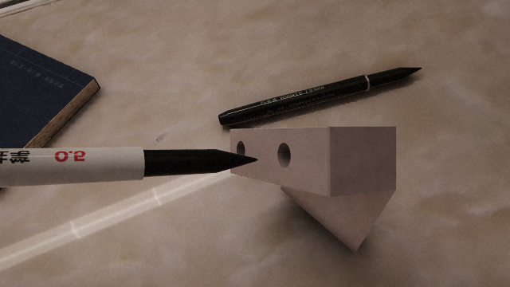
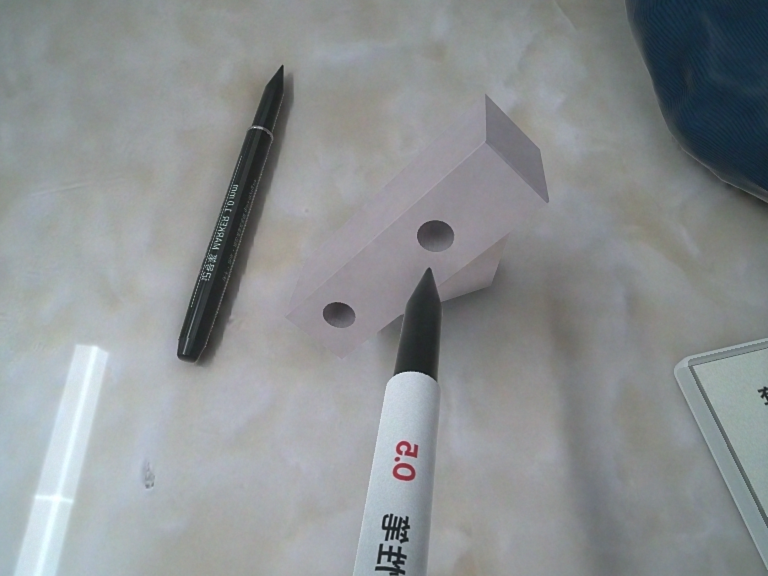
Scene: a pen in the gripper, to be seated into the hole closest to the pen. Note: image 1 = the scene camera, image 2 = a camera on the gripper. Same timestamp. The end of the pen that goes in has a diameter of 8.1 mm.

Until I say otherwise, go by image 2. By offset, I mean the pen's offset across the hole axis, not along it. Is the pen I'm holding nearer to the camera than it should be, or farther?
It's farther than it should be.
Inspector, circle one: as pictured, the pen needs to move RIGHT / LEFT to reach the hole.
Right
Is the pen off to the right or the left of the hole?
It's off to the left.
